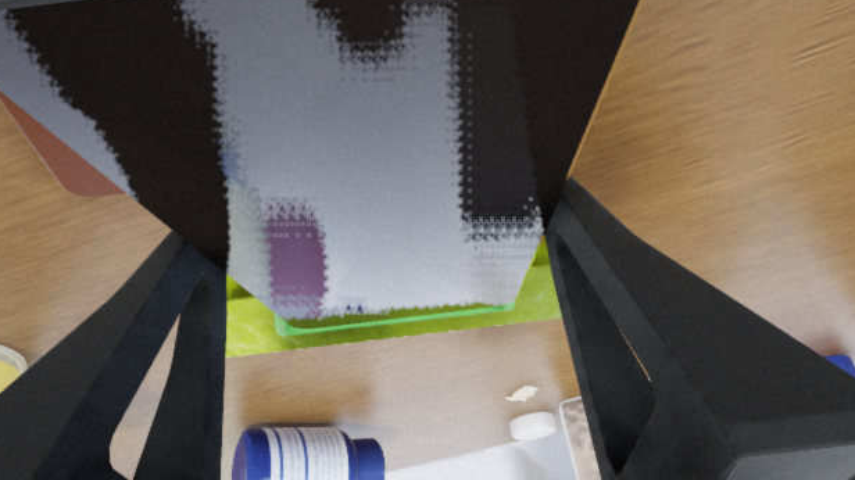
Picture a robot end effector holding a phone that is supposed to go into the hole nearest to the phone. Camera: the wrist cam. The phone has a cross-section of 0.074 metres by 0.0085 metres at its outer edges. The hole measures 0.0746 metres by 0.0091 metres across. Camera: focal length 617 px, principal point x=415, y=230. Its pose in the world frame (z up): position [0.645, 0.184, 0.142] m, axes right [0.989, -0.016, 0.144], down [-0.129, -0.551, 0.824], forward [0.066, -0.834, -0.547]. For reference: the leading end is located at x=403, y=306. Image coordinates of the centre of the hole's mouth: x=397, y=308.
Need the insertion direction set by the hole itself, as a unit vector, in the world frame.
[-0.05, -0.87, -0.49]
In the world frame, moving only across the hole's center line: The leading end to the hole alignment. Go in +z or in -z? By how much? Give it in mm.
+z, 0.7 mm
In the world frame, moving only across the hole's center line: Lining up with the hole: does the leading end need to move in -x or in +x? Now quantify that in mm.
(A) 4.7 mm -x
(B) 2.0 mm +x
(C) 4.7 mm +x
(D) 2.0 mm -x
D
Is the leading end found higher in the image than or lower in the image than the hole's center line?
higher
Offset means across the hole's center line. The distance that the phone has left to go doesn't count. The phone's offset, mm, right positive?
1.9 mm
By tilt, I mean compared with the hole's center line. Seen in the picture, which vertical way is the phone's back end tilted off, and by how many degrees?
Up, 15°
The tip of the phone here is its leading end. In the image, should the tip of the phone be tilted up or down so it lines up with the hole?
up
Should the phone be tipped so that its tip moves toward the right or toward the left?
Its tip should move toward the left.
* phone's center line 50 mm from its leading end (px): x=389, y=261
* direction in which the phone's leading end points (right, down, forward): [0.06, 0.34, 0.94]
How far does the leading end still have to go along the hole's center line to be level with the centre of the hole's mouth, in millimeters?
Unclear when looking along the axis: probably 0 to 19 mm. A look from the side would help.
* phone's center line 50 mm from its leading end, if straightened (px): x=421, y=314
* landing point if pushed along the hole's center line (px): x=402, y=305
